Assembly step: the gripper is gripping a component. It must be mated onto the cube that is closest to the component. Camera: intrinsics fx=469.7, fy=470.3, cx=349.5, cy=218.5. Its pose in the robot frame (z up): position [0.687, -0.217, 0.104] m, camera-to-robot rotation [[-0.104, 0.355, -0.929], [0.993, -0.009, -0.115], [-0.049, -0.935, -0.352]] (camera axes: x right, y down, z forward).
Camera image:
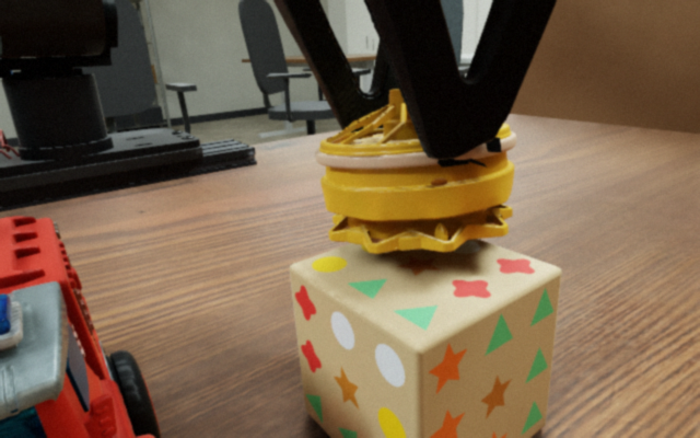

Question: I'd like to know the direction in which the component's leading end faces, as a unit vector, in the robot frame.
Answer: [0.09, 0.06, -0.99]
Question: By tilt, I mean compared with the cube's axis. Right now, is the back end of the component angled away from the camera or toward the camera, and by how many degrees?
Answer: Away from the camera, 5 degrees
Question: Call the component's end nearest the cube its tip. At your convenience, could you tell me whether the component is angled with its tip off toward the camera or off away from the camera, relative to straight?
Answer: Toward
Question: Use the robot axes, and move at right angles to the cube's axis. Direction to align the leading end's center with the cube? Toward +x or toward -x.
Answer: +x
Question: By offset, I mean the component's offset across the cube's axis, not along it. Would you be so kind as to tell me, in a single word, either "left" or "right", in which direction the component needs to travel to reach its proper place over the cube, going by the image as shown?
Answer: right
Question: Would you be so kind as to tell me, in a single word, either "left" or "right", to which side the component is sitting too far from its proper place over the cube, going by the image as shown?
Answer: left
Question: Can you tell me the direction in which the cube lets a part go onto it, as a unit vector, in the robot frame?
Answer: [0.00, 0.00, -1.00]
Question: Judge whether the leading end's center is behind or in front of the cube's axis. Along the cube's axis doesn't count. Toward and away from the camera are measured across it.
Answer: behind
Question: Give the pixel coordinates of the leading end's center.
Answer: [418, 224]
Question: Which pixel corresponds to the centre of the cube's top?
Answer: [420, 264]
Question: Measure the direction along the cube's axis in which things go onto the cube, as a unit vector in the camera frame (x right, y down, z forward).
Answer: [0.05, 0.93, 0.35]
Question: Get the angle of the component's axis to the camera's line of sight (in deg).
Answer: 74°
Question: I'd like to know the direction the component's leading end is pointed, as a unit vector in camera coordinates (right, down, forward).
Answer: [0.10, 0.96, 0.26]
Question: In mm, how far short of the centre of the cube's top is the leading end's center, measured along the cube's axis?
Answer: 6 mm
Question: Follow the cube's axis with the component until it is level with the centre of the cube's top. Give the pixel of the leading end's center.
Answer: [418, 245]
